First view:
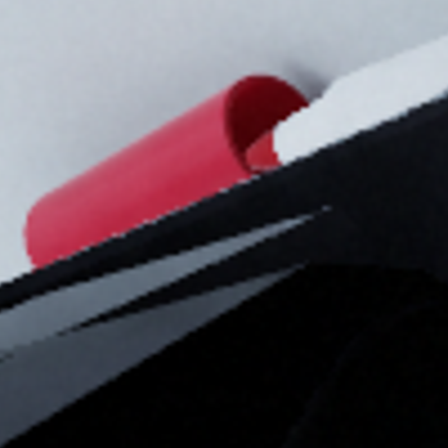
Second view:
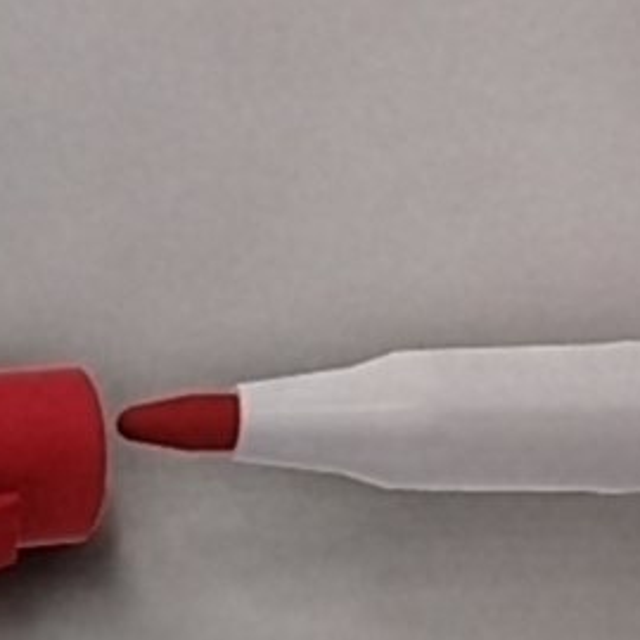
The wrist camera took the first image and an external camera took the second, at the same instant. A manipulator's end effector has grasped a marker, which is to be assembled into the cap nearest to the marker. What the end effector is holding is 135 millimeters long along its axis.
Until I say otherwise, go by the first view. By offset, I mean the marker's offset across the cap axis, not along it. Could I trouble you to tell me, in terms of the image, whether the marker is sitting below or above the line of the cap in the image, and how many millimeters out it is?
Below, 1 mm
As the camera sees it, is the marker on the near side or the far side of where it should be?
the near side
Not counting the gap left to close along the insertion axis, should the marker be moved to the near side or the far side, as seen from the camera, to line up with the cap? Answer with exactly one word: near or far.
far
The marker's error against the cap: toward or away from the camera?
Toward
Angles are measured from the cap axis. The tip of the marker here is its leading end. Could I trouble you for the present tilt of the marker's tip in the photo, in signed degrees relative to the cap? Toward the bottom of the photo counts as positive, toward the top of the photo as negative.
-6.9°
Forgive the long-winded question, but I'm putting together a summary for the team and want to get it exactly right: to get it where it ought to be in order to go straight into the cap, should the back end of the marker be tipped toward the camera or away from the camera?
Away
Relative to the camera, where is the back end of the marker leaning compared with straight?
Toward the camera
